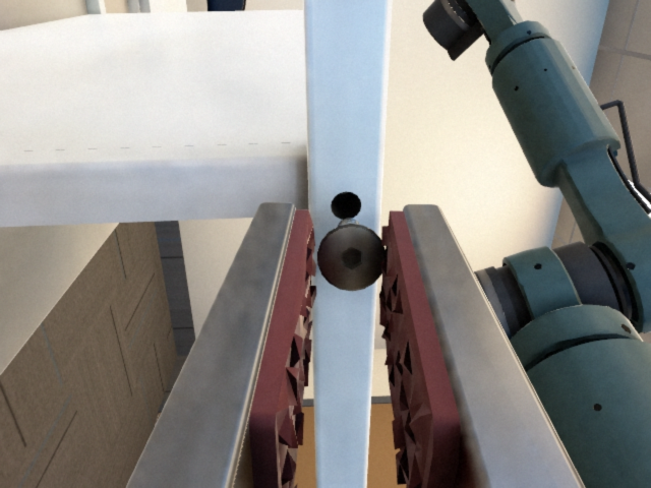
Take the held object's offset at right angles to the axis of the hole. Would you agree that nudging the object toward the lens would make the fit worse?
No

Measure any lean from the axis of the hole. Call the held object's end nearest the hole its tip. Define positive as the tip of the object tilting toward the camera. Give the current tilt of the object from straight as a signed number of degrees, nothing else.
-18

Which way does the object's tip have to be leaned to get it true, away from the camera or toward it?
Toward

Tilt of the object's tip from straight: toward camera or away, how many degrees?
Away, 18°
